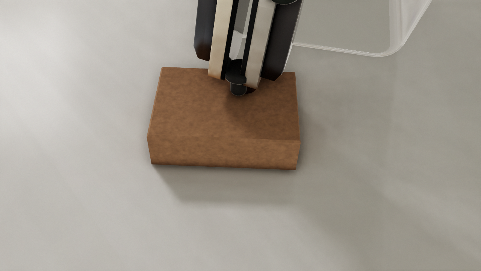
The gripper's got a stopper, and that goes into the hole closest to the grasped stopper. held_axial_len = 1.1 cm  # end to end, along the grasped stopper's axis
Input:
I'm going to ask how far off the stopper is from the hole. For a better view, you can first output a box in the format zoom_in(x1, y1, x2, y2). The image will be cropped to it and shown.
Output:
zoom_in(180, 40, 280, 140)
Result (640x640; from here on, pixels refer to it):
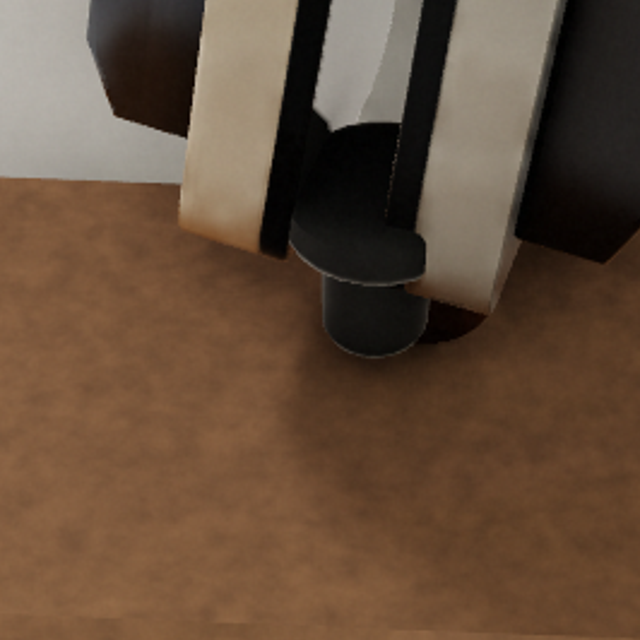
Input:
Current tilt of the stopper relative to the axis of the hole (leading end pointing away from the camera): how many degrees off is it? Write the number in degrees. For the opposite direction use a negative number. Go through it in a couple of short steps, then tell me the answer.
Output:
If it were straight, the stopper would be seen about 47° from end-on
It's seen about 46° from end-on
Its top leans 47 - 46 = 1° closer to the camera, so its leading end points farther from the camera
Answer: 1
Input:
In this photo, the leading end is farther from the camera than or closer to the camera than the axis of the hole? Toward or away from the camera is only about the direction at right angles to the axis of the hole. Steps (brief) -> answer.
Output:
Leading end at [374, 327], hole at [419, 290]
Gap along the axis ≈ 0.6 mm
Pushed straight in, it lands at [374, 334]
Its miss has a component of 46.4 px closer to the camera
Scale that way ≈ 11.94 px/mm
Offset = 46.4 / 11.94 = 3.9 mm
Answer: Closer
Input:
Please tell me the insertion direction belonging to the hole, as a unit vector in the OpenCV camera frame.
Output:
[-0.03, 0.67, 0.75]
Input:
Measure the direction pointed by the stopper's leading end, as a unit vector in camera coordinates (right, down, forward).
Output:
[-0.02, 0.65, 0.76]
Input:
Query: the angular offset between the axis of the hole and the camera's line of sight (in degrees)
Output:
48 degrees
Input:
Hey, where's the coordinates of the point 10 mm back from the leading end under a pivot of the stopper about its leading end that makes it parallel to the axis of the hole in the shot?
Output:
[379, 190]
